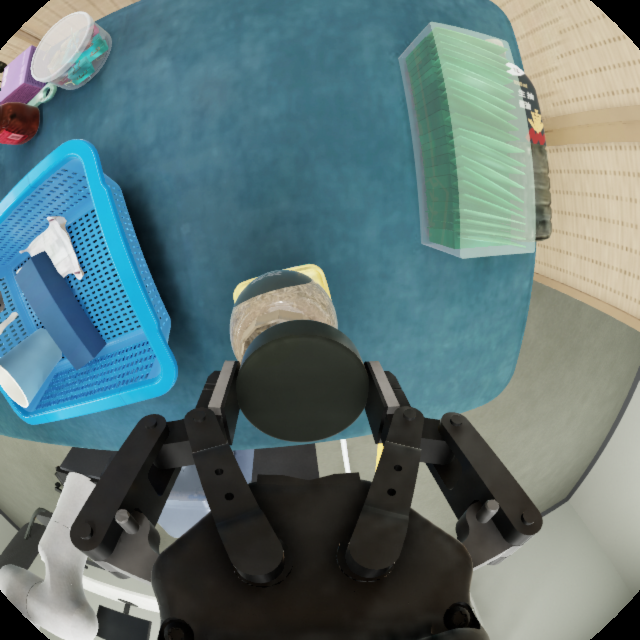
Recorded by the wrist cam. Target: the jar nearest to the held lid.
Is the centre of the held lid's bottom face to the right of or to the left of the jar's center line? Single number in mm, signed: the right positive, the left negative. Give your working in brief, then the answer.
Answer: Leading end at (301, 374), jar at (282, 361)
Gap along the axis ≈ 28.2 mm
Pushed straight on, it lands at (299, 349)
Its miss has a component of 17.1 px to the right
Scale that way ≈ 1.63 px/mm
Offset = 17.1 / 1.63 = 10.5 mm
So: 10.5

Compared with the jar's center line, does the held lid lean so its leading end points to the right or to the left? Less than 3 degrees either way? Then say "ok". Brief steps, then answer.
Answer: Leading end at (301, 374)
10 mm back along its center line: (302, 385)
If it were straight, that would be at (302, 385)
The difference has a component of 0.4 px to the left
At about 2.04 px/mm, that's 0.4 / 2.04 = 0.2 mm
Its back end leans asin(0.2 / 10) = 1° that way, so its leading end points to the right
So: ok

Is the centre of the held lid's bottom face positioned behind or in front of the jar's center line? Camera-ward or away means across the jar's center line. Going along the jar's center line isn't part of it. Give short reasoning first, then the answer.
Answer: Leading end at (301, 374), jar at (282, 361)
Gap along the axis ≈ 28.2 mm
Pushed straight on, it lands at (299, 349)
Its miss has a component of 11.6 px toward the viewer
Scale that way ≈ 1.43 px/mm
Offset = 11.6 / 1.43 = 8.1 mm
So: In front

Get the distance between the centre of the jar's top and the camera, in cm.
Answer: 17.9 cm

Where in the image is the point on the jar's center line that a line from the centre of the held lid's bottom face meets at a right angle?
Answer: (282, 387)

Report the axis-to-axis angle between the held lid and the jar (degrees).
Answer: 1
